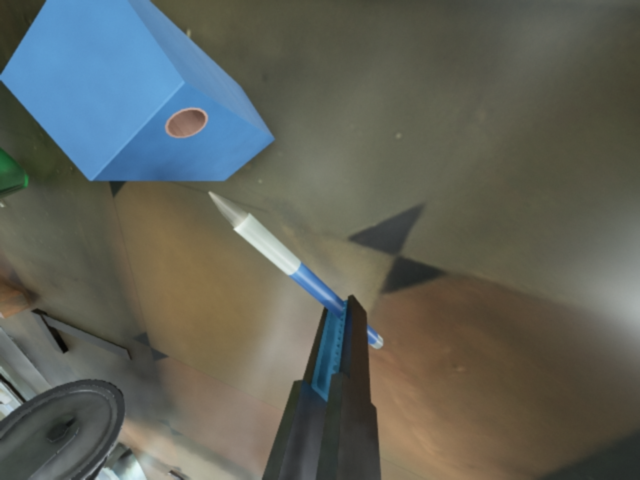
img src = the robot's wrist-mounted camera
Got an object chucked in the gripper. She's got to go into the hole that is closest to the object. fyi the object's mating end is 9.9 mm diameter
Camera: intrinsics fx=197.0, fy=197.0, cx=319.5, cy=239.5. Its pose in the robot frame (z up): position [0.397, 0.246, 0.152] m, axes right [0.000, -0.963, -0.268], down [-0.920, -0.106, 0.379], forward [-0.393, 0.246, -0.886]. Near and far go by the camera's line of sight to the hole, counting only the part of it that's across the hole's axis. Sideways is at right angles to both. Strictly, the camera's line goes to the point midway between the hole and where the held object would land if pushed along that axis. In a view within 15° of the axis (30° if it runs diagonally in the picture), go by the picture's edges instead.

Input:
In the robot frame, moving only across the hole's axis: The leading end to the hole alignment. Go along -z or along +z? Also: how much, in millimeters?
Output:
-z, 7 mm

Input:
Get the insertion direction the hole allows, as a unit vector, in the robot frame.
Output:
[0.82, 0.57, 0.00]

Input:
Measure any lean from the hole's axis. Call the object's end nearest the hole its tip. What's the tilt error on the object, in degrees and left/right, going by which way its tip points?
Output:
11° left

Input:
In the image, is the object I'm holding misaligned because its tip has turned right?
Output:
No

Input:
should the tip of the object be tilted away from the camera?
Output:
yes

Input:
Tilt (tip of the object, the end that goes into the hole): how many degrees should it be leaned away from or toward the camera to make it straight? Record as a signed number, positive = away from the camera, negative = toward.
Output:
14°
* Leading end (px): (209, 191)
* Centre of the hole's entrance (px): (187, 123)
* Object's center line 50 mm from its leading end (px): (291, 265)
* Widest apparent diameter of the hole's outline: 39 px
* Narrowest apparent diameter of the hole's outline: 24 px
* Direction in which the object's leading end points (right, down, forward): [-0.61, -0.66, -0.45]
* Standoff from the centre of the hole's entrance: 27 mm
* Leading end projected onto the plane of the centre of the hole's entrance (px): (163, 131)
